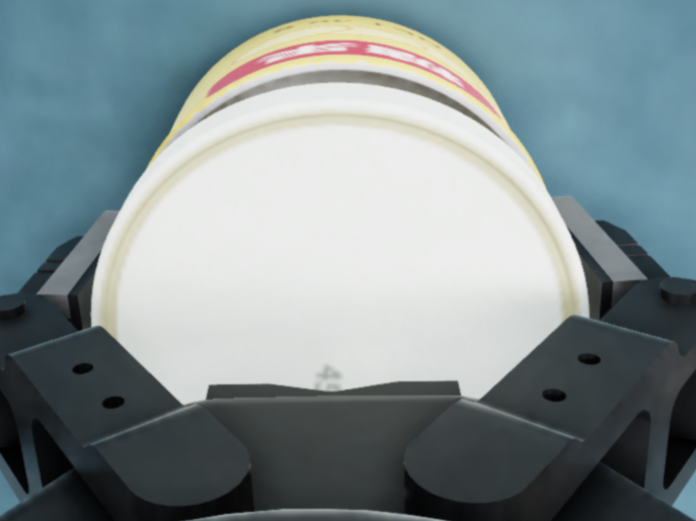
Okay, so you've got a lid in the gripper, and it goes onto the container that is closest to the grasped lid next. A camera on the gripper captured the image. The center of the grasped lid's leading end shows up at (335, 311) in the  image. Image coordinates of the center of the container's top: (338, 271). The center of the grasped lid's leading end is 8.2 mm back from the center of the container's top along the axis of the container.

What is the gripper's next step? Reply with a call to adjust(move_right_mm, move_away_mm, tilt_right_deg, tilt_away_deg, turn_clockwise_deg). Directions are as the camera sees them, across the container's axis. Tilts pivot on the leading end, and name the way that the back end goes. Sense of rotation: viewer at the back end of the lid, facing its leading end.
adjust(0.5, -3.2, 0, 0, 0)
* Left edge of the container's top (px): (124, 271)
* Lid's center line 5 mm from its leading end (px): (335, 326)
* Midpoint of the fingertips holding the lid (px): (336, 243)
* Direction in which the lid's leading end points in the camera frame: [0.07, -0.40, 0.91]
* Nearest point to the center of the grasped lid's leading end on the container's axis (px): (338, 293)
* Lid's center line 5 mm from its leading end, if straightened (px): (335, 326)
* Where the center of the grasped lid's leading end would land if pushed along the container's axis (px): (335, 288)
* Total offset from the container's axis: 3 mm
